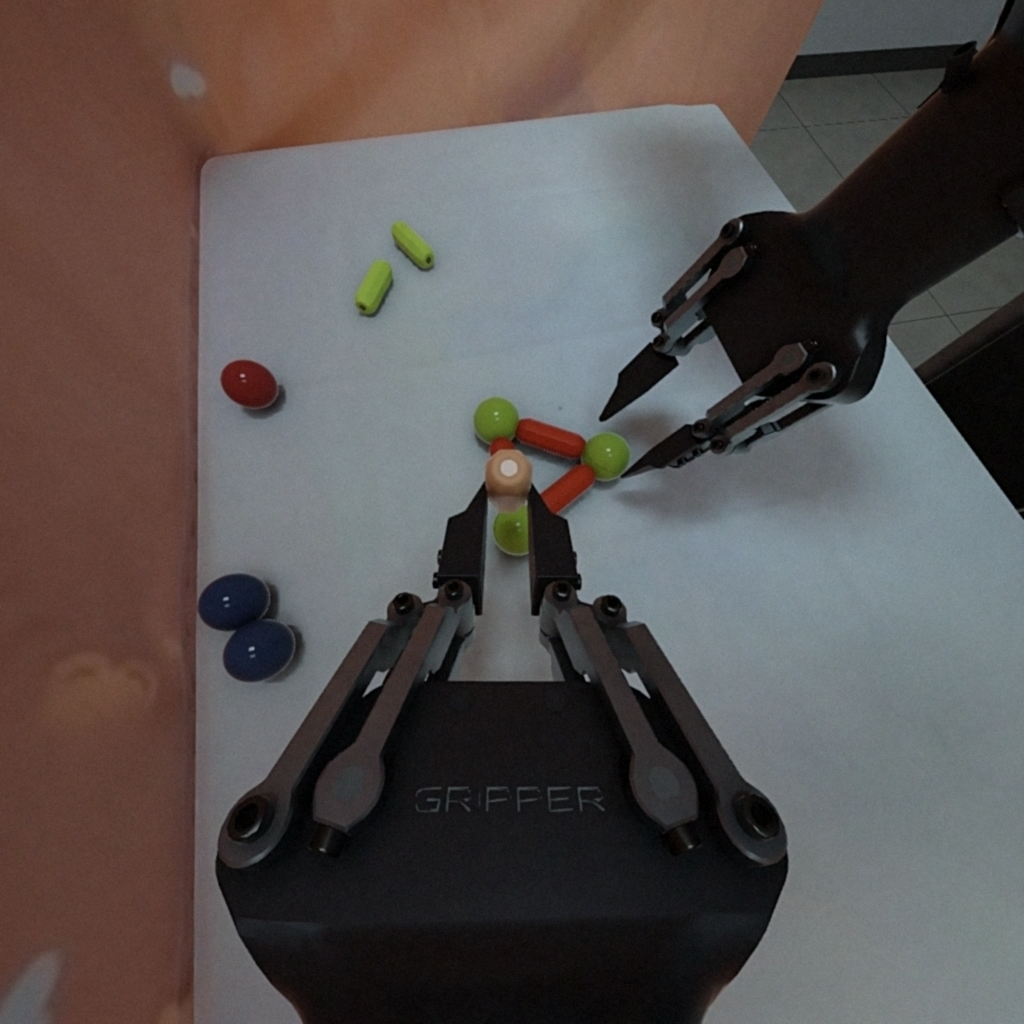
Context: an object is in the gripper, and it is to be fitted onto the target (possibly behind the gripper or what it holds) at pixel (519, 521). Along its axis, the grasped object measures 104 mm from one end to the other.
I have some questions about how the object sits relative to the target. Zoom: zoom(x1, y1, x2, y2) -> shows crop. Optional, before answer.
zoom(450, 440, 550, 540)
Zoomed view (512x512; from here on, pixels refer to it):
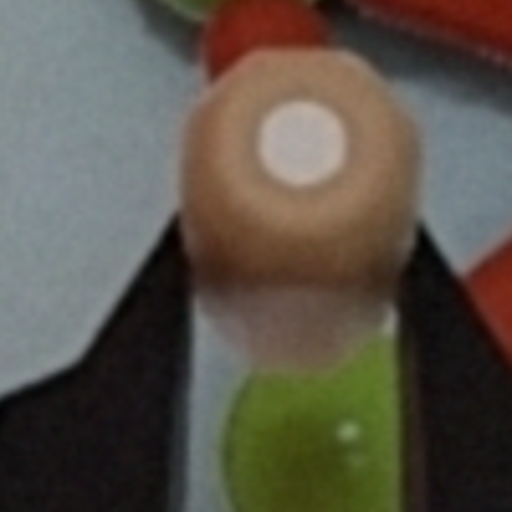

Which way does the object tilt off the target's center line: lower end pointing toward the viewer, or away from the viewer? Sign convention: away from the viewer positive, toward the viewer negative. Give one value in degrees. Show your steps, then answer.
If it were straight, the object would be seen about 19° from end-on
It's seen about 10° from end-on
Its top leans 19 - 10 = 9° toward the viewer, so its lower end points away from the viewer
Answer: 9

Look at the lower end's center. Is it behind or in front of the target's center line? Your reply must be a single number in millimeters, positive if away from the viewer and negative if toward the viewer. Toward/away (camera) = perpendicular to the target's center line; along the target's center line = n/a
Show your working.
Lower end at [293, 344], target at [354, 419]
Gap along the axis ≈ 18.2 mm
Pushed straight on, it lands at [290, 392]
Its miss has a component of 18.4 px away from the viewer
Scale that way ≈ 7.88 px/mm
Offset = 18.4 / 7.88 = 2.3 mm
Answer: 2.3

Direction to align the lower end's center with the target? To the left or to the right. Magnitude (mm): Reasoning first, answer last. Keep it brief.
Lower end at [293, 344], target at [354, 419]
Gap along the axis ≈ 18.2 mm
Pushed straight on, it lands at [290, 392]
Its miss has a component of 66.6 px to the left
Scale that way ≈ 8.24 px/mm
Offset = 66.6 / 8.24 = 8.1 mm
Answer: right, 8.1 mm
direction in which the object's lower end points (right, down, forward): [-0.02, 0.17, 0.99]
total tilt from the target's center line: 9°
